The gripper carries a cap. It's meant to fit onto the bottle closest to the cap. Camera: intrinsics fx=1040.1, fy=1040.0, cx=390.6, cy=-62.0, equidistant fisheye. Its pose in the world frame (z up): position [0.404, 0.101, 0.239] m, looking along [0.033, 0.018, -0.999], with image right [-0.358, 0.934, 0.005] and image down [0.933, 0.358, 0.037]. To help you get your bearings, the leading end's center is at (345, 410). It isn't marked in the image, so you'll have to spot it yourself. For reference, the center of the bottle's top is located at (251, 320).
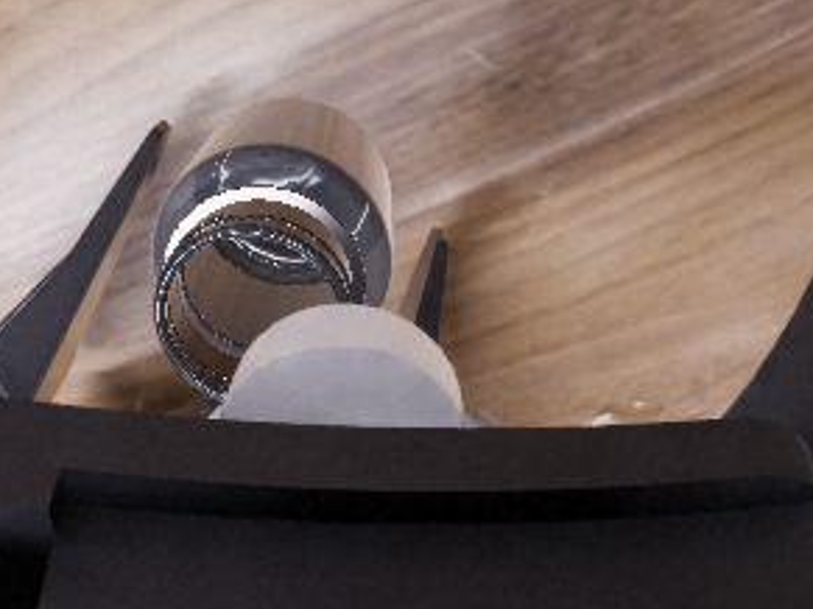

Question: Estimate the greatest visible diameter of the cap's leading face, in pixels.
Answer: 232
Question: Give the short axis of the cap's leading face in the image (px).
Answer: 203
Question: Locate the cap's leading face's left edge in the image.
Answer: (231, 387)
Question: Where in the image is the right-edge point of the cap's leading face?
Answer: (459, 428)
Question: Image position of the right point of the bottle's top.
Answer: (351, 340)
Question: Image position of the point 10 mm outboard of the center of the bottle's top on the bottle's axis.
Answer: (243, 345)
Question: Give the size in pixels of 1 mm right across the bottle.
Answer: 6.1
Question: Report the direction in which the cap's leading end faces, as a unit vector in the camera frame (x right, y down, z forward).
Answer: [0.00, 0.04, 1.00]
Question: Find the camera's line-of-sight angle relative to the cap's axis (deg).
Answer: 24
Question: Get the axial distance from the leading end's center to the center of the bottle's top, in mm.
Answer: 7
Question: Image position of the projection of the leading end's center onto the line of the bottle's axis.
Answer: (245, 337)
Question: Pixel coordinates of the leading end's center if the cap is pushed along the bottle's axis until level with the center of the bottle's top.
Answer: (347, 391)
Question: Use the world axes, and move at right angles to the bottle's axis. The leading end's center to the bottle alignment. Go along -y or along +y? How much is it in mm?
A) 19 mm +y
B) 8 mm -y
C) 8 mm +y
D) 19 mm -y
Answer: D
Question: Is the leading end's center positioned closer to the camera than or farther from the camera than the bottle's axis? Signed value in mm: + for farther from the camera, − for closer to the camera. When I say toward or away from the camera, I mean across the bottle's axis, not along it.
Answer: 10
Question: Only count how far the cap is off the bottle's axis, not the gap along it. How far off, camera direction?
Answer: 10 mm too far from the camera.
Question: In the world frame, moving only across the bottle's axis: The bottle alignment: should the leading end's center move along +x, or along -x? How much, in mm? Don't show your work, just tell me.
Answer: 6 mm -x
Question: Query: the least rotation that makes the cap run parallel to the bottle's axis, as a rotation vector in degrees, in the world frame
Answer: [-2, 4, 0]
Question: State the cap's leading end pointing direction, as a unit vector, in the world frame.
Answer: [0.07, 0.03, -1.00]
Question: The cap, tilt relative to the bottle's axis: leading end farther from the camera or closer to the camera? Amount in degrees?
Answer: 4° farther
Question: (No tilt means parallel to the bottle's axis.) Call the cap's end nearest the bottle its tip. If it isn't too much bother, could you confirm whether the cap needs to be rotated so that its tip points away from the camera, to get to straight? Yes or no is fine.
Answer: No
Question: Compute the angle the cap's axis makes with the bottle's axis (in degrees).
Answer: 4
